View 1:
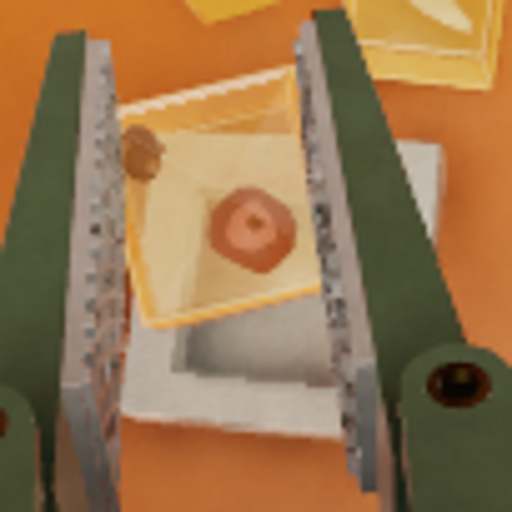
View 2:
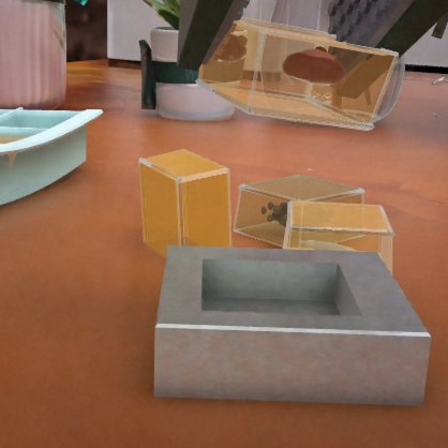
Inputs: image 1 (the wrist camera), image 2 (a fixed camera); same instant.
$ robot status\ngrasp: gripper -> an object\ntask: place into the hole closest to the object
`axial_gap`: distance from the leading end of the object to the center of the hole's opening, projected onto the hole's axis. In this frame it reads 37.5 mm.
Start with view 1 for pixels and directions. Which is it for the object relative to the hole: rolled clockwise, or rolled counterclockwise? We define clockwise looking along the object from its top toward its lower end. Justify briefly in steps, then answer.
Across its lower end, its midline runs from (132, 237) to (317, 192)
Matched to the hole, that would run from (131, 205) to (320, 224)
So it's rolled about 20° counterclockwise
=> Counterclockwise
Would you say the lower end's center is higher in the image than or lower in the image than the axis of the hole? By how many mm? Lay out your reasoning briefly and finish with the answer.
Lower end at (225, 215), hole at (271, 285)
Gap along the axis ≈ 37.5 mm
Pushed straight in, it lands at (268, 265)
Its miss has a component of 20.8 px toward the top of the picture
Scale that way ≈ 5.57 px/mm
Offset = 20.8 / 5.57 = 3.7 mm
=> Higher, 3.7 mm
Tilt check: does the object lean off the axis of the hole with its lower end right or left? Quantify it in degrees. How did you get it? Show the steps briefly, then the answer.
Lower end at (225, 215)
10 mm back along its center line: (222, 201)
If it were straight, that would be at (210, 199)
The difference has a component of 11.1 px right
At about 6.94 px/mm, that's 11.1 / 6.94 = 1.6 mm
Its top leans asin(1.6 / 10) = 9° that way, so its lower end points left
=> Left, 9 degrees
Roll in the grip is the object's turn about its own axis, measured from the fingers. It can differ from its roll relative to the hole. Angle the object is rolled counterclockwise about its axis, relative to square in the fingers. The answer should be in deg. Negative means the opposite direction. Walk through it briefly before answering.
Across its lower end, its midline runs from (132, 237) to (317, 192)
Square in the fingers, that would run from (130, 223) to (319, 206)
So it's rolled about 9° counterclockwise
=> 9
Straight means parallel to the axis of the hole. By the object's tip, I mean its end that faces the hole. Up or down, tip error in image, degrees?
Up 2°
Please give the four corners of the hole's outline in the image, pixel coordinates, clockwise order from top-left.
(193, 186), (371, 196), (353, 388), (170, 372)
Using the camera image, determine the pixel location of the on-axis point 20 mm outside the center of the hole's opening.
(250, 262)
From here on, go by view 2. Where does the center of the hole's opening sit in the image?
(275, 284)
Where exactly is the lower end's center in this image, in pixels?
(279, 107)
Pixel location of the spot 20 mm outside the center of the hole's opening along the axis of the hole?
(280, 194)
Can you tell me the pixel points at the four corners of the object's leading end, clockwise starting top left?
(193, 85), (307, 102), (375, 132), (245, 114)
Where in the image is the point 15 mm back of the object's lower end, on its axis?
(296, 34)
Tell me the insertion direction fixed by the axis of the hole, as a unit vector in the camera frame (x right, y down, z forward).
[-0.03, 0.95, 0.30]
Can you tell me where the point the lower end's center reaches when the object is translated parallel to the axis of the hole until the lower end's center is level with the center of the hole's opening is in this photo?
(269, 279)
